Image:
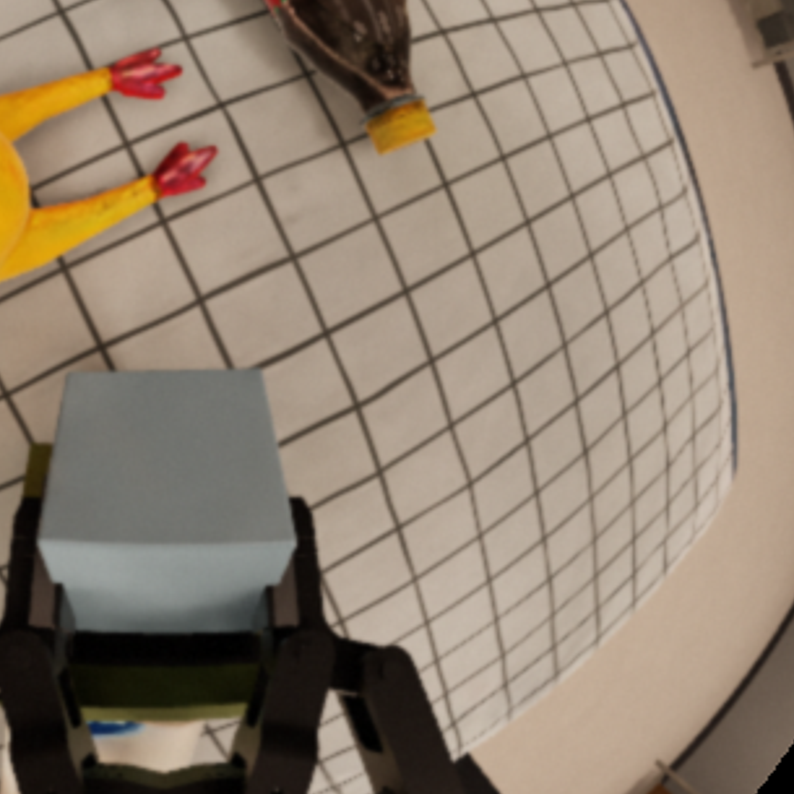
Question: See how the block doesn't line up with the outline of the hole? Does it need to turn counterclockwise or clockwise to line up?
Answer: counterclockwise
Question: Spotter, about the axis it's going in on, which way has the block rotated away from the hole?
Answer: Clockwise
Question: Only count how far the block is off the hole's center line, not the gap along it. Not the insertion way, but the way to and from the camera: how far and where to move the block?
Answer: 3.4 mm closer to the camera
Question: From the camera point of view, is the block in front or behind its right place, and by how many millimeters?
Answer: Behind, 3.4 mm
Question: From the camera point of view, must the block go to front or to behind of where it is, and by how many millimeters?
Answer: To front, 3.4 mm
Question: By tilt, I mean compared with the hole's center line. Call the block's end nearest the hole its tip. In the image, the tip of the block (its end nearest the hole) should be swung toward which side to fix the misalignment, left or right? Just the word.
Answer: left
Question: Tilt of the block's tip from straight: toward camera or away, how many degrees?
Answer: Away, 2°
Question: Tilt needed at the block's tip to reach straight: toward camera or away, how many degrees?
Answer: Toward, 2°
